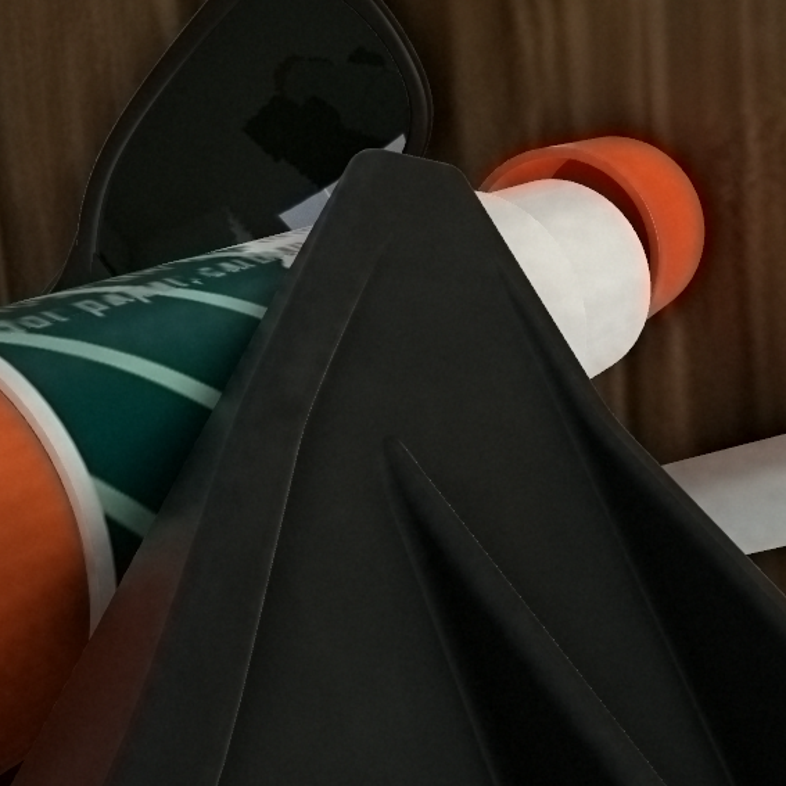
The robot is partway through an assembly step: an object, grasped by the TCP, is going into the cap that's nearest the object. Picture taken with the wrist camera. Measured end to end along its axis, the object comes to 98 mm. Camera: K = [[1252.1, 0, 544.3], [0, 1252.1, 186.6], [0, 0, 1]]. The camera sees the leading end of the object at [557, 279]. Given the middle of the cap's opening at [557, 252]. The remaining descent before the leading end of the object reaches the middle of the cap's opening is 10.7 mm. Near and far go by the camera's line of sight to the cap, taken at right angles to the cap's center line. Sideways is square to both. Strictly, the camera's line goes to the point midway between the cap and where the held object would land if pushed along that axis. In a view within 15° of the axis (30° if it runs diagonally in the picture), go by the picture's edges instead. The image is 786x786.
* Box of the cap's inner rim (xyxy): [470, 157, 650, 347]
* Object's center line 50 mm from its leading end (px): [276, 402]
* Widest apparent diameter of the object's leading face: 202 px
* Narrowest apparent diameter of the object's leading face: 174 px
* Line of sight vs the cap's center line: 22.4 degrees
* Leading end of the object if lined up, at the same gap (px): [526, 266]
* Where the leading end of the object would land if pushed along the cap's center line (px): [587, 264]

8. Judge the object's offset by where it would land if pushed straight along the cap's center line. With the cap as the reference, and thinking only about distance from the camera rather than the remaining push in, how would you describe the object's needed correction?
Further from the camera

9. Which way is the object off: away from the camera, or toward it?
toward

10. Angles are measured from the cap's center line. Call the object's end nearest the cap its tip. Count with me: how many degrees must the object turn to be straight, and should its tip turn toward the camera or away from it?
7.3 degrees, away from the camera.

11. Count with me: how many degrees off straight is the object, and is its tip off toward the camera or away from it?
7.3 degrees, toward the camera.

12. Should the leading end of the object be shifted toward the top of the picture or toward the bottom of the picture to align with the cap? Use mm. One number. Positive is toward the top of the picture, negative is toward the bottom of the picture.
+2.9
